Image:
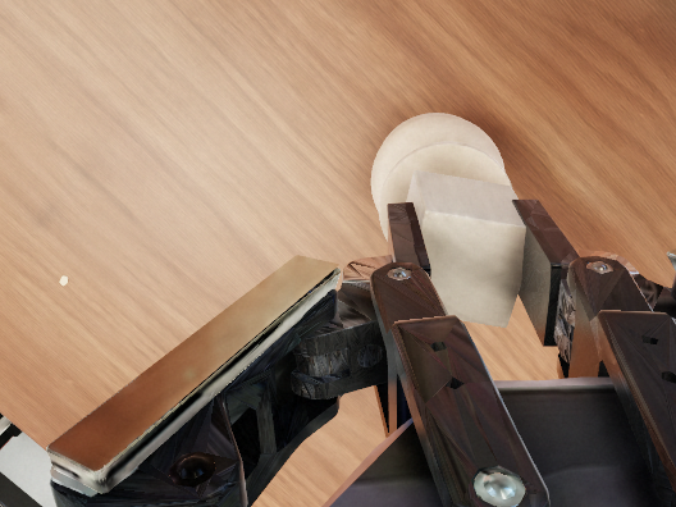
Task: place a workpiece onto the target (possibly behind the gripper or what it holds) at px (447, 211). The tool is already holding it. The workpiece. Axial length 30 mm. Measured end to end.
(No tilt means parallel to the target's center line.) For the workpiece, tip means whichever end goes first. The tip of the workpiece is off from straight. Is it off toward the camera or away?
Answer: toward

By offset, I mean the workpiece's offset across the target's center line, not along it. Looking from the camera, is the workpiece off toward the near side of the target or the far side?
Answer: Far side

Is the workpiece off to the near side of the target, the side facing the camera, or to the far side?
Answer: far

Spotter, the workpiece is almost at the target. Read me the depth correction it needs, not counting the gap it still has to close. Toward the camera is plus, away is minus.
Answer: +2.0 mm

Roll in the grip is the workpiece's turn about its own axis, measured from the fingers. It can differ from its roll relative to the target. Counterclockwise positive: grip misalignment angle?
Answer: -13°

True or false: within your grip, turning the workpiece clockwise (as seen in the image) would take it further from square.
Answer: True
